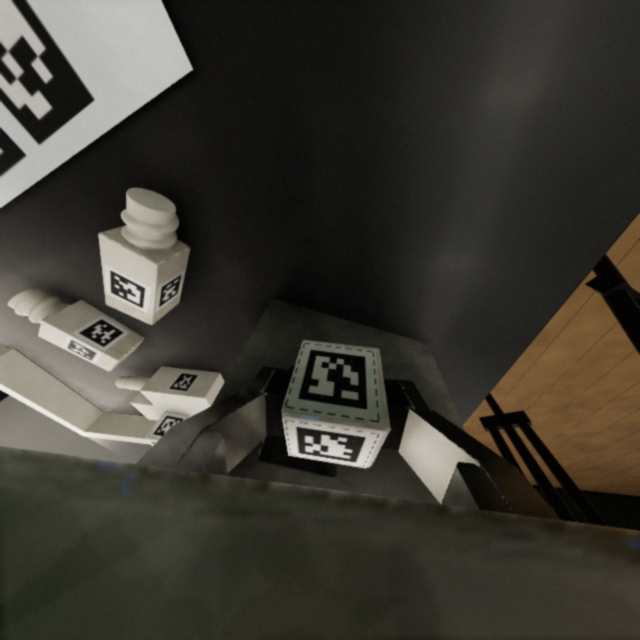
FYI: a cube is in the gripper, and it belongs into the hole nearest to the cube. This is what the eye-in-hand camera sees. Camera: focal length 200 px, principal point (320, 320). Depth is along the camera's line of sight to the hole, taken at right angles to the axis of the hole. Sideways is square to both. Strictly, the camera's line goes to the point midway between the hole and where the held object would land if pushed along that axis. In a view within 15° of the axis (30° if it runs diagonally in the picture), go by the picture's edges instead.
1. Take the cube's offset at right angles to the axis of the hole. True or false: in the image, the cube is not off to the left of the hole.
True
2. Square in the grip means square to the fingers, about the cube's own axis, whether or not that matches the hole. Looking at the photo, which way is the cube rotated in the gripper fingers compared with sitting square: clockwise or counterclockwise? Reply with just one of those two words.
clockwise
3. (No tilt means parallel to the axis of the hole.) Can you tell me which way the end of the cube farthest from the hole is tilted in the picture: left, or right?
Left
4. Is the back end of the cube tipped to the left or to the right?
left
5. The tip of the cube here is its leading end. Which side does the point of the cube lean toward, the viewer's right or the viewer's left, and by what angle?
The viewer's right, 13°
